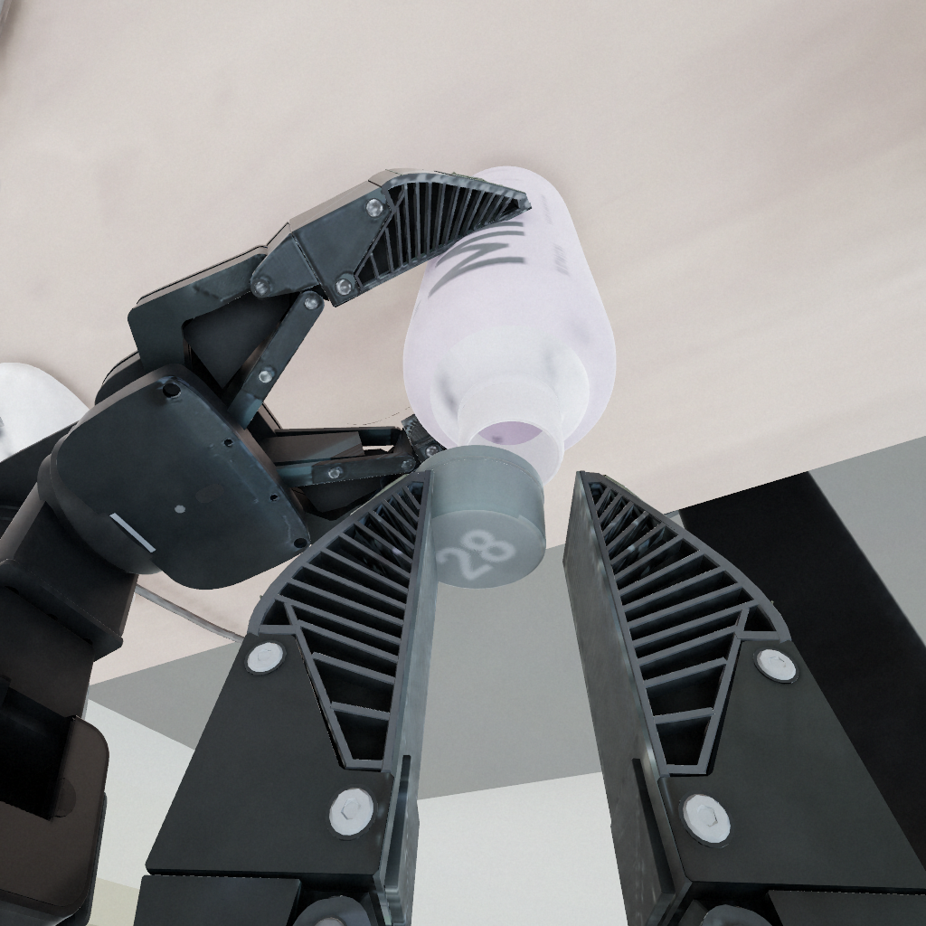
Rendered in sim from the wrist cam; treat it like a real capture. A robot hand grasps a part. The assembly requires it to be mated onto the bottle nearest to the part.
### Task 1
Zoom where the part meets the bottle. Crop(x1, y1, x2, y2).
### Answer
crop(290, 310, 610, 630)
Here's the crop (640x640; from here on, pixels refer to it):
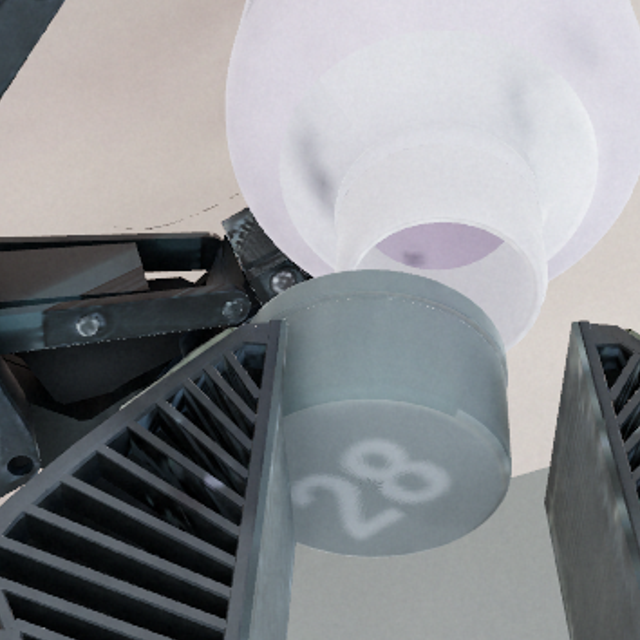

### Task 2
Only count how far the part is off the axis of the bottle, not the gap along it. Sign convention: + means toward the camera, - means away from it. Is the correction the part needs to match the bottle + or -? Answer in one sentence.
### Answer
The correction is +.

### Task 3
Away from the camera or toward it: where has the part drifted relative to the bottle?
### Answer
Away from it

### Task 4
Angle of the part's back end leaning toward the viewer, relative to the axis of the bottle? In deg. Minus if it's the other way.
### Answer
-4.8

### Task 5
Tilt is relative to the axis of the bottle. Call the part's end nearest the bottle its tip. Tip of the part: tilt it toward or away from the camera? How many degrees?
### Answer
Away, 4.8°

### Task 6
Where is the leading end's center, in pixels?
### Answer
(371,363)

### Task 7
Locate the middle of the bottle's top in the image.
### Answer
(440,297)

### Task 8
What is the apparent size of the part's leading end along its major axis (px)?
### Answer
267 px

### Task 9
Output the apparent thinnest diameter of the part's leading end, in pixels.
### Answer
179 px

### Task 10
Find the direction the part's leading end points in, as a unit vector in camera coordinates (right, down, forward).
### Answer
[0.03, -0.71, 0.71]

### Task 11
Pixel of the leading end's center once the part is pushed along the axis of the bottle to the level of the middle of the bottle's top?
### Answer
(373,320)
